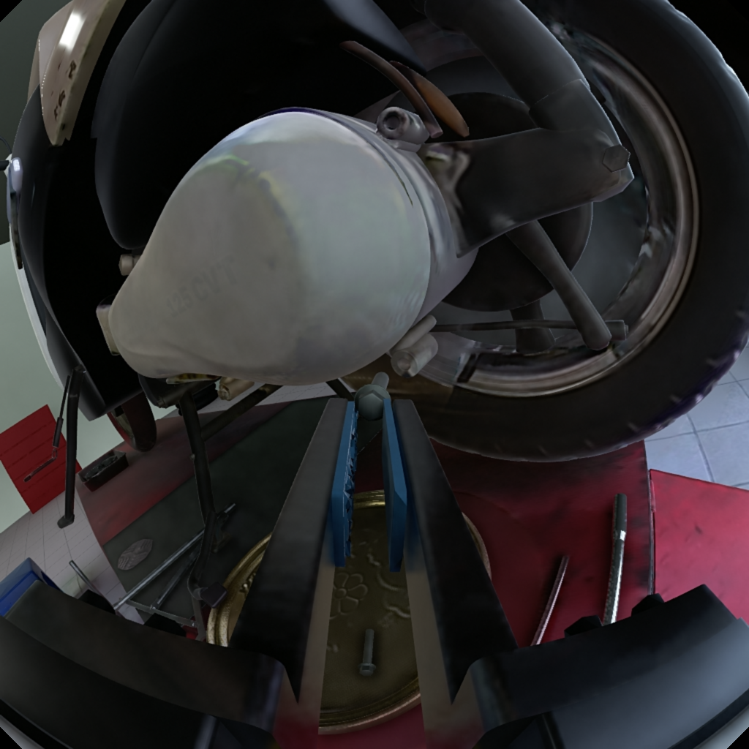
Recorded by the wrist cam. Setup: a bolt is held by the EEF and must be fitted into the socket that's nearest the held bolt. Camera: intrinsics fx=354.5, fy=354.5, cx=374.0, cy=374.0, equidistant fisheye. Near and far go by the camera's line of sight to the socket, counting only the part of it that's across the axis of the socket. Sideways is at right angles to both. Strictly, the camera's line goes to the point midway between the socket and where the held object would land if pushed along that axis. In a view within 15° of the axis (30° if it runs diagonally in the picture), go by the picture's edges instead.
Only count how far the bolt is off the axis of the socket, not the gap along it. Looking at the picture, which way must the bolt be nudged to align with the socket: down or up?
Down

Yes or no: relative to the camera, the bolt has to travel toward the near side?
No

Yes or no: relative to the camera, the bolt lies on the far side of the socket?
No

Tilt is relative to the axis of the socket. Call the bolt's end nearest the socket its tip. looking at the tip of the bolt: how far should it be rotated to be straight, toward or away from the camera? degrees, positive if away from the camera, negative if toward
-29°
